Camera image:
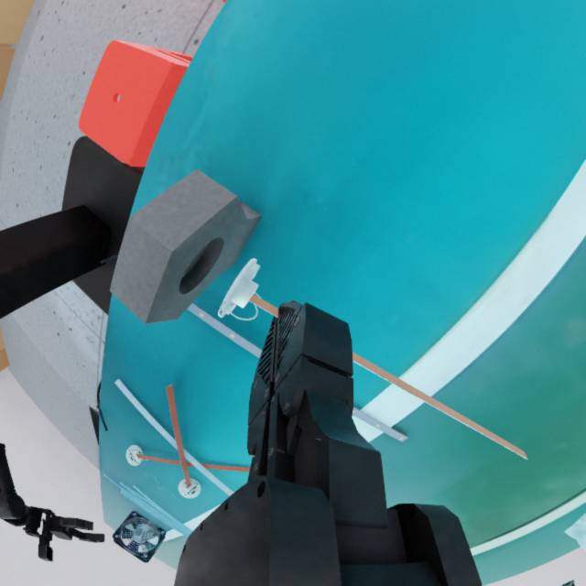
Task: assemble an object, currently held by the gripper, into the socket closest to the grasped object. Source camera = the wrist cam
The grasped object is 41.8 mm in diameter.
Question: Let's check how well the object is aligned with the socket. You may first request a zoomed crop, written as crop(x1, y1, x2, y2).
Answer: crop(100, 160, 450, 510)
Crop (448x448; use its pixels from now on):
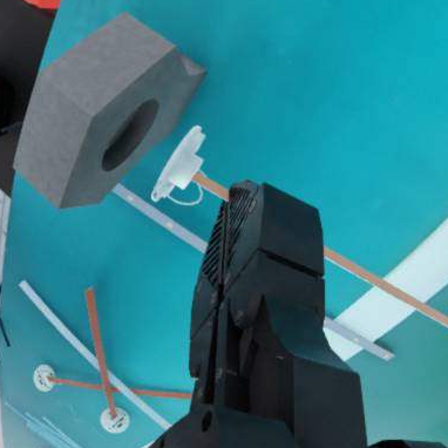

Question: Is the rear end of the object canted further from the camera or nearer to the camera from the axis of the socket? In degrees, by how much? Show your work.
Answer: If it were straight, the object would be seen about 80° from end-on
It's seen about 83° from end-on
Its rear end leans 83 - 80 = 3° further from the camera, so its leading end points nearer to the camera
Answer: 3° further

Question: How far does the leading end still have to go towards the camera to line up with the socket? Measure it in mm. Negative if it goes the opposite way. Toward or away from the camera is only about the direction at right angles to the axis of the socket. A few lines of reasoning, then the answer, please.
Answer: Leading end at [174, 162], socket at [131, 135]
Gap along the axis ≈ 25.1 mm
Pushed straight in, it lands at [134, 132]
Its miss has a component of 0.9 px further from the camera
Scale that way ≈ 0.59 px/mm
Offset = 0.9 / 0.59 = 1.5 mm
Answer: +1.5

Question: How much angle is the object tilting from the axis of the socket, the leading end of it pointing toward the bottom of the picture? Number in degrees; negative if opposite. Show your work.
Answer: Leading end at [174, 162]
50 mm back along its center line: [263, 216]
If it were straight, that would be at [258, 224]
The difference has a component of 9.3 px toward the top of the picture
At about 2.08 px/mm, that's 9.3 / 2.08 = 4.5 mm
Its rear end leans asin(4.5 / 50) = 5° that way, so its leading end points toward the bottom of the picture
Answer: +5

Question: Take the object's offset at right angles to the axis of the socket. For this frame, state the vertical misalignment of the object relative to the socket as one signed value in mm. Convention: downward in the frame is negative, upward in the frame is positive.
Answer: +2.5 mm

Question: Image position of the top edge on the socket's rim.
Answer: [158, 100]

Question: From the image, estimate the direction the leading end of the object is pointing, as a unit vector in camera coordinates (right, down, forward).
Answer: [-0.85, -0.52, -0.04]
